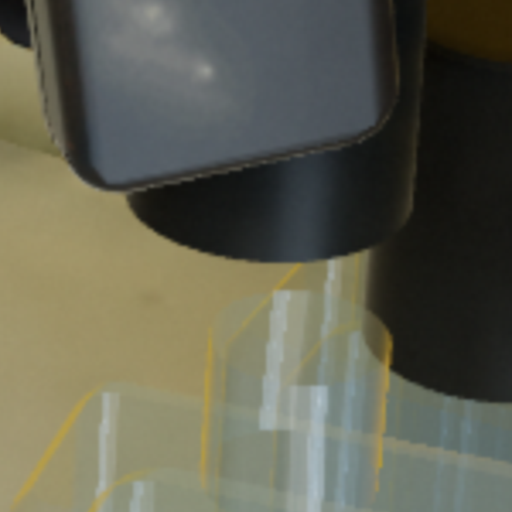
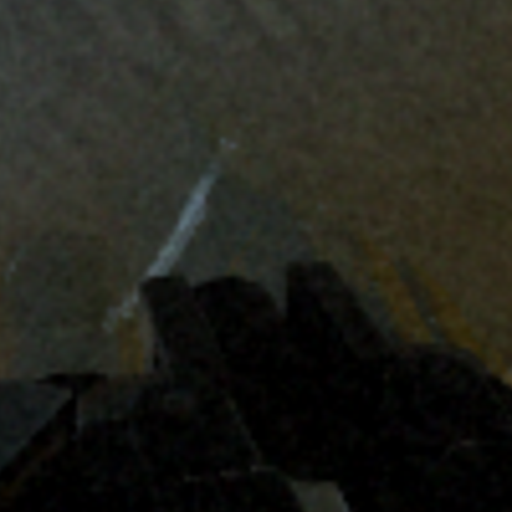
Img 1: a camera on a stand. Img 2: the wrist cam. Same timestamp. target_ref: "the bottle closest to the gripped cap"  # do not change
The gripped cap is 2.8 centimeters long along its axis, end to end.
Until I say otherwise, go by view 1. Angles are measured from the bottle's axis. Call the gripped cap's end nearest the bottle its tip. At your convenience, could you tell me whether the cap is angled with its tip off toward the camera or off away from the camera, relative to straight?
Toward
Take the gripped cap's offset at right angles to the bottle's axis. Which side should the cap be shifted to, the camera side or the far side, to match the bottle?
The far side, 2.0 mm.
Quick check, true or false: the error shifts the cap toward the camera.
True
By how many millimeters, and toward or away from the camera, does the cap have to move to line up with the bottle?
2.0 mm away from the camera.
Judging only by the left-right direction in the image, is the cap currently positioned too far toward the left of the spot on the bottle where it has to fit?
Yes
